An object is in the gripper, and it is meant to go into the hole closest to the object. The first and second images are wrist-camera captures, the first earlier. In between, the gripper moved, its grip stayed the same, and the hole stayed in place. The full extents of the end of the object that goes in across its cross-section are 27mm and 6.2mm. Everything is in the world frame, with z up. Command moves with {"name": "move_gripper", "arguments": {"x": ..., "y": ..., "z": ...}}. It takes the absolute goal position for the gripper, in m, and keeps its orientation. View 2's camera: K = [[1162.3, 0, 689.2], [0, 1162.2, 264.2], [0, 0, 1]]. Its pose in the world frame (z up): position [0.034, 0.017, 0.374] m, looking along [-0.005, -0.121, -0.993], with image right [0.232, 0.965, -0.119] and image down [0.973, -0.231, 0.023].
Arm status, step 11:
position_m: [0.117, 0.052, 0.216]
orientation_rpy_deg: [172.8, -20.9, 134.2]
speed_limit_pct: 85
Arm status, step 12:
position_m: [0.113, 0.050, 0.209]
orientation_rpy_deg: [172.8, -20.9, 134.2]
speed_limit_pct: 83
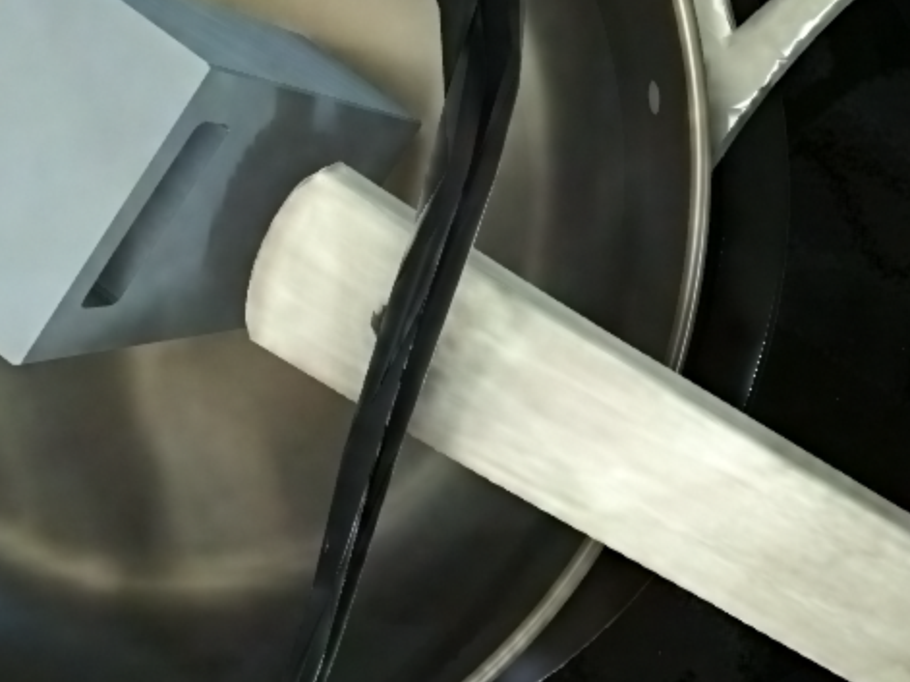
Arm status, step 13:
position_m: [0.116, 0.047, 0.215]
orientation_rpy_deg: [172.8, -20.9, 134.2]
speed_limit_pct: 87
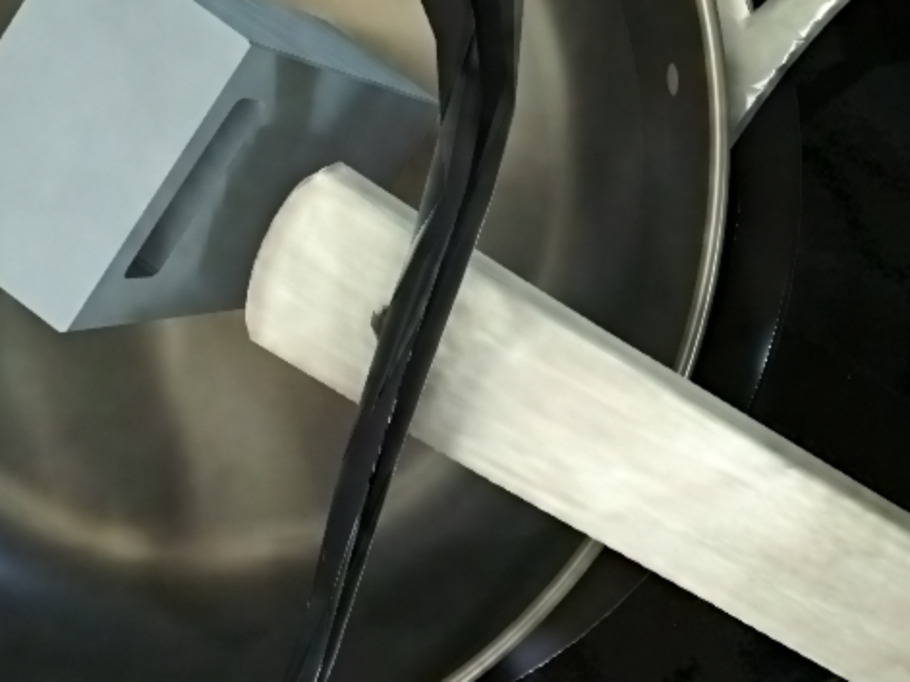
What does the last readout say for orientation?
[172.8, -20.9, 134.2]
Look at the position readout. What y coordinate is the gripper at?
0.047 m
